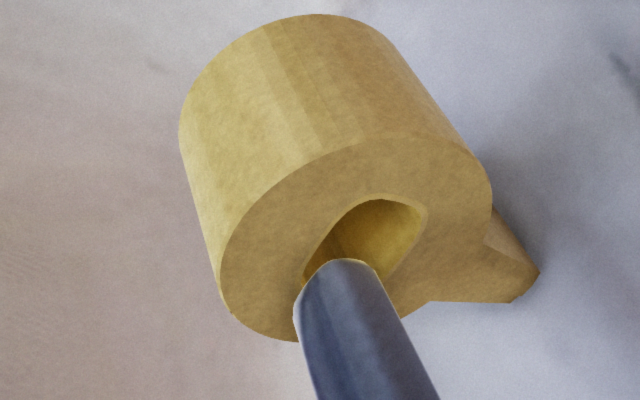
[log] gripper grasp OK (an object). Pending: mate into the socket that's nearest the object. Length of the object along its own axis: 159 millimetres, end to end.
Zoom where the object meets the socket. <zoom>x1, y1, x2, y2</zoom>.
<zoom>120, 10, 510, 400</zoom>
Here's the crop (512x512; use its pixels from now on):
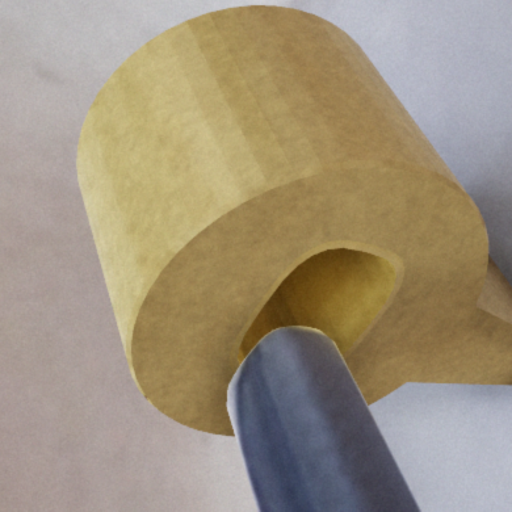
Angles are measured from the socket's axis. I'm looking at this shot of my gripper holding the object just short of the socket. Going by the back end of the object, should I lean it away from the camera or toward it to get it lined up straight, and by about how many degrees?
Toward the camera, 4°
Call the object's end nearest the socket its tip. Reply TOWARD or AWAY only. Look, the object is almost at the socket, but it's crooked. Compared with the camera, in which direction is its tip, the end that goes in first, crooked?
TOWARD
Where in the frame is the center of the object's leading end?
(269, 349)
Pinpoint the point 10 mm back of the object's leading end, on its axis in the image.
(304, 436)
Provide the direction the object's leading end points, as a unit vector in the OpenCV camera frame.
[-0.31, -0.71, 0.64]
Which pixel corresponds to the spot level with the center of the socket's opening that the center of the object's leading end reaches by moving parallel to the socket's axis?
(265, 338)
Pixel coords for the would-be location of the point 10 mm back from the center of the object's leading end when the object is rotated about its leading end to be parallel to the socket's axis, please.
(304, 433)
